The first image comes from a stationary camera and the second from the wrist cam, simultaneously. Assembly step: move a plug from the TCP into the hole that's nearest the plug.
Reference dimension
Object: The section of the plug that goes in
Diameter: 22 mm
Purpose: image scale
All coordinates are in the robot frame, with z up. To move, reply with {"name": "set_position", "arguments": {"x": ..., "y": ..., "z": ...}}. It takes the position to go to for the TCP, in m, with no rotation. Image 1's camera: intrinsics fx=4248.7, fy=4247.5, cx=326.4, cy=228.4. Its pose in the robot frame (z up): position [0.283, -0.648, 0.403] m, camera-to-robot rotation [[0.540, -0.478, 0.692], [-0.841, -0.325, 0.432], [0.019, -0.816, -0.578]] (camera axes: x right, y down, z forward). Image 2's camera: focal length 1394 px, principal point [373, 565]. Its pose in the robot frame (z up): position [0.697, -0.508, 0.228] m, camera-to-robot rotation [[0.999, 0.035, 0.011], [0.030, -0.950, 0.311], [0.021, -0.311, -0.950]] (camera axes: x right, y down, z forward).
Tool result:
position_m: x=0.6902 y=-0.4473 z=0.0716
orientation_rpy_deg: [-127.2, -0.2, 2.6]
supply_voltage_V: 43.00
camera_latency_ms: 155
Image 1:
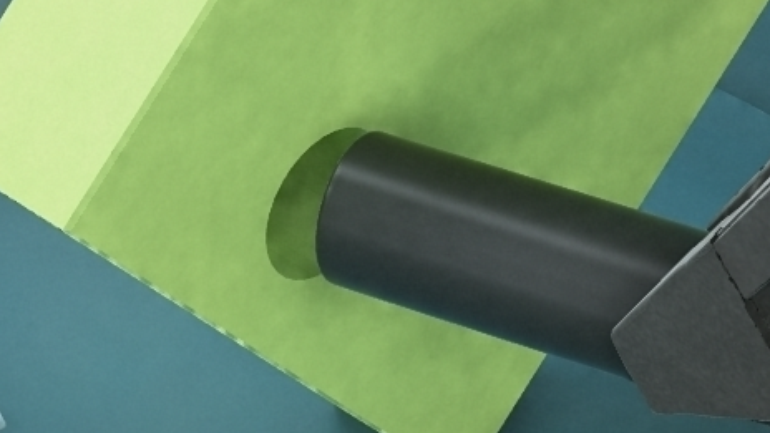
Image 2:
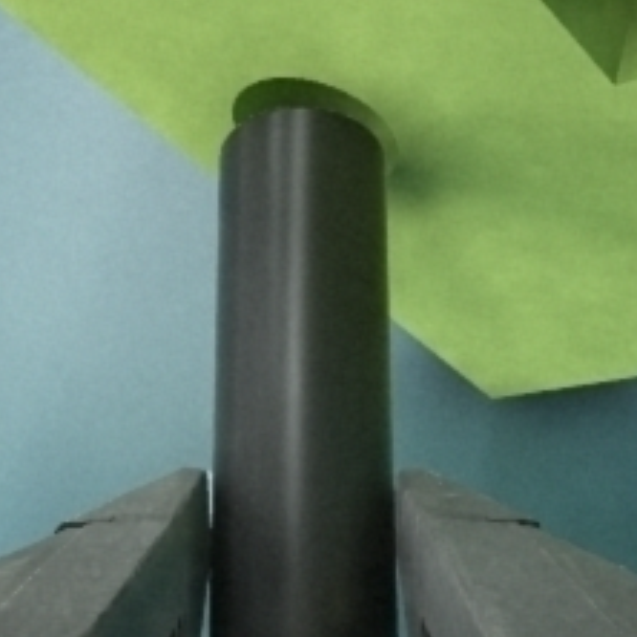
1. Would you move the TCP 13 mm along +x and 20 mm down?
{"name": "set_position", "arguments": {"x": 0.7032, "y": -0.4473, "z": 0.0516}}

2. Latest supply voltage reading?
43.00 V

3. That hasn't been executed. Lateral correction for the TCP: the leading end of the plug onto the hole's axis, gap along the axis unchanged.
{"name": "set_position", "arguments": {"x": 0.6905, "y": -0.4474, "z": 0.0692}}
